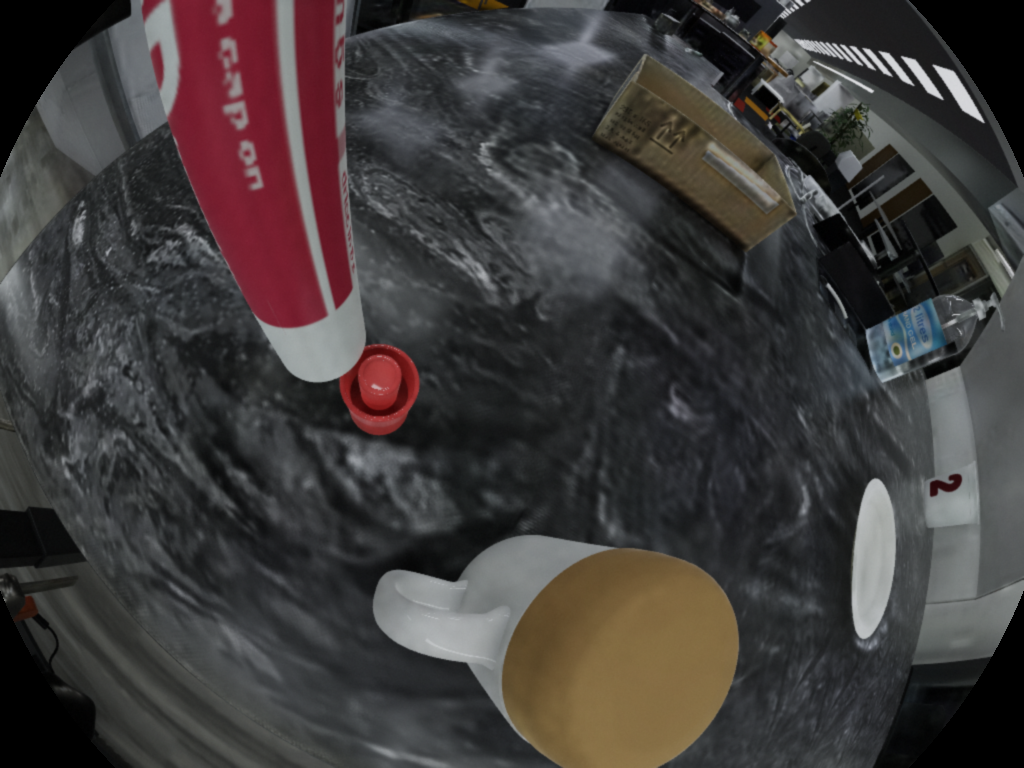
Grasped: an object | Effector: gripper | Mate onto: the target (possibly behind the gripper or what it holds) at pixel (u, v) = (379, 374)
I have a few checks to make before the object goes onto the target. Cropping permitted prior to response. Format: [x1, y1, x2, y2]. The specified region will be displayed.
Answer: [170, 180, 420, 430]
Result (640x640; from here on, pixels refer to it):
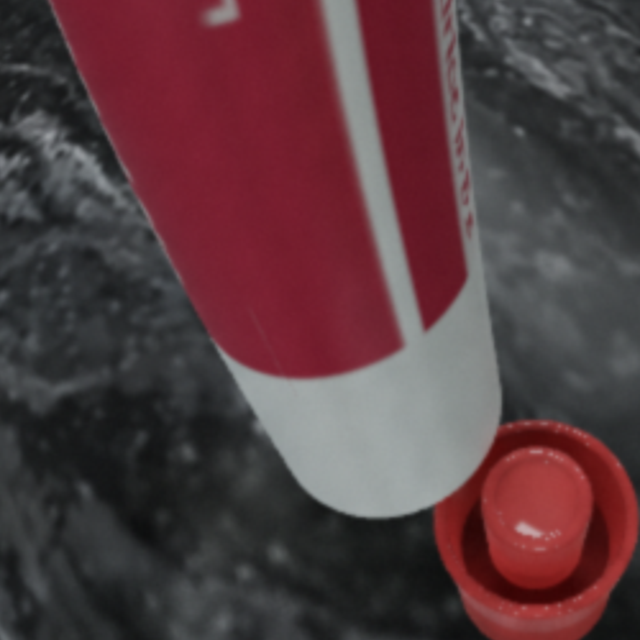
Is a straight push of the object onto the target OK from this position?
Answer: No. Swing the object's top 4 degrees to the right and 6 degrees nearer to the camera, pivoting on its lower end. Move the object 10.7 mm to the right and 3.9 mm nearer to the camera. Then push it straight on.
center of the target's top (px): (536, 497)
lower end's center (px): (391, 414)
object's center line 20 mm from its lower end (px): (330, 240)
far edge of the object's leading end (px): (385, 320)
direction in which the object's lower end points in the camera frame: [-0.24, 0.39, 0.89]
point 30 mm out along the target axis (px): (547, 323)
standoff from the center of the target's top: 12.1 mm
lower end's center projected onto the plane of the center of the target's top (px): (407, 472)
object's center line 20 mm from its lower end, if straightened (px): (353, 268)
